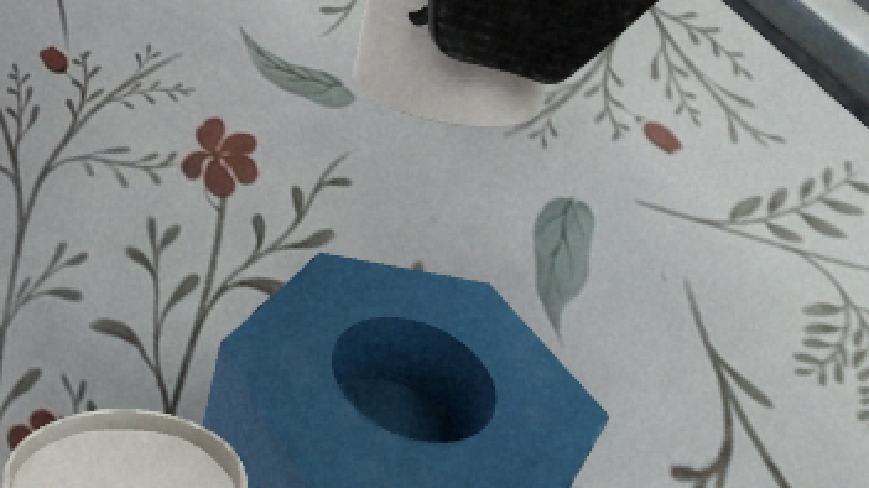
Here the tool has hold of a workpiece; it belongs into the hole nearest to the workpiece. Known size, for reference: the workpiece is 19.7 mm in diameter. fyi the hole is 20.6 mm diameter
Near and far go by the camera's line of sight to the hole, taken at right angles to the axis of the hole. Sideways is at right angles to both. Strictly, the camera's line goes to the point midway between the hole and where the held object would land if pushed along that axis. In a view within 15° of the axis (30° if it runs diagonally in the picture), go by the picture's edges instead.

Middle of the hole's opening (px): [413, 375]
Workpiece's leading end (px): [444, 90]
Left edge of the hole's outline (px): [334, 344]
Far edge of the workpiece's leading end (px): [457, 64]
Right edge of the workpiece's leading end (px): [540, 110]
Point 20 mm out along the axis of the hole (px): [458, 257]
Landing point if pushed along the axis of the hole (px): [362, 337]
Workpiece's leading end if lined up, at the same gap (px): [509, 126]
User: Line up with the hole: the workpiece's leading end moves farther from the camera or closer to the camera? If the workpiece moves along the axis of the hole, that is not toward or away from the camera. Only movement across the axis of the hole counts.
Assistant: Closer
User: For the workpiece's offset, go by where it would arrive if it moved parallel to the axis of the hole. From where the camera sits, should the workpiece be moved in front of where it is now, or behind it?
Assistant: in front
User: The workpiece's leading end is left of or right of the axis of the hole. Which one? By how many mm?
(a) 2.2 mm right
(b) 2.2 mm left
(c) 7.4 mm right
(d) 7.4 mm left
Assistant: d
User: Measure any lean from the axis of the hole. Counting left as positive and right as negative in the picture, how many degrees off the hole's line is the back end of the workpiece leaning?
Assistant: 6°
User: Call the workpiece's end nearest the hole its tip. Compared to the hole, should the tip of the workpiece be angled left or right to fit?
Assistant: Left.
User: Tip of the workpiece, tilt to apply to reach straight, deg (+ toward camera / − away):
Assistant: -9°
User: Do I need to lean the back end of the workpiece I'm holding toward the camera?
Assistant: Yes.
